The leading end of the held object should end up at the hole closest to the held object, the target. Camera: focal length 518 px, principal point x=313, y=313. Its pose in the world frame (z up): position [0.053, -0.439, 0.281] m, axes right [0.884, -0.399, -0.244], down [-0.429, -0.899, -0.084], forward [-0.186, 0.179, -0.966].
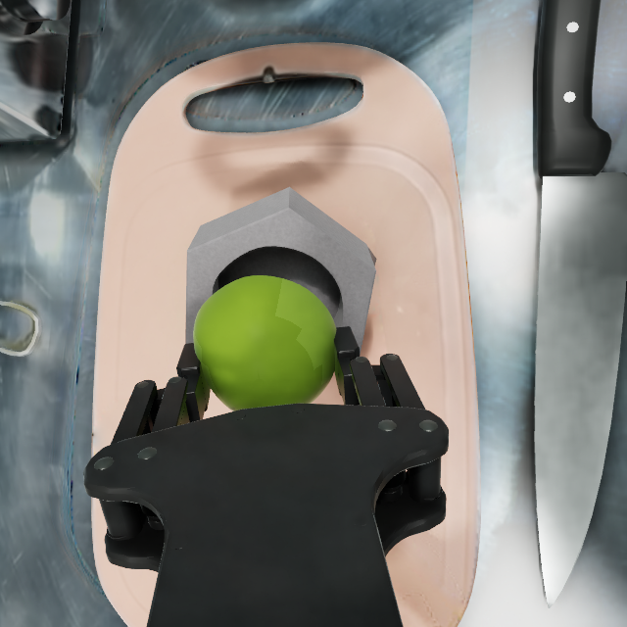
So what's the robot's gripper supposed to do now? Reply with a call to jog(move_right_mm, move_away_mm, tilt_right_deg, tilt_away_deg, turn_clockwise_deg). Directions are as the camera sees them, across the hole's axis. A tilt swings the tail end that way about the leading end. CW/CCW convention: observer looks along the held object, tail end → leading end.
jog(3.3, -2.1, 0, 1, 0)
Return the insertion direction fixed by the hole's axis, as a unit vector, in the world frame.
[0.00, 0.58, -0.82]
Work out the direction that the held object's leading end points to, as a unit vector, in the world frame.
[-0.01, 0.56, -0.83]
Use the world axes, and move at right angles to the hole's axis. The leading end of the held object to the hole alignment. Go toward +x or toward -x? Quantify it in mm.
+x, 4 mm
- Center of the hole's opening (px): x=277, y=310
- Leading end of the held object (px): x=266, y=343
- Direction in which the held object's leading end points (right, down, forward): [-0.03, -0.43, 0.90]
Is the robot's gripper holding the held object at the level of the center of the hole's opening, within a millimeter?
No
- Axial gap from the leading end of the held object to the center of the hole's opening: 24 mm
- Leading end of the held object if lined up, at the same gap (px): x=276, y=339
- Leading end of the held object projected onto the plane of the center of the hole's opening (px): x=269, y=314
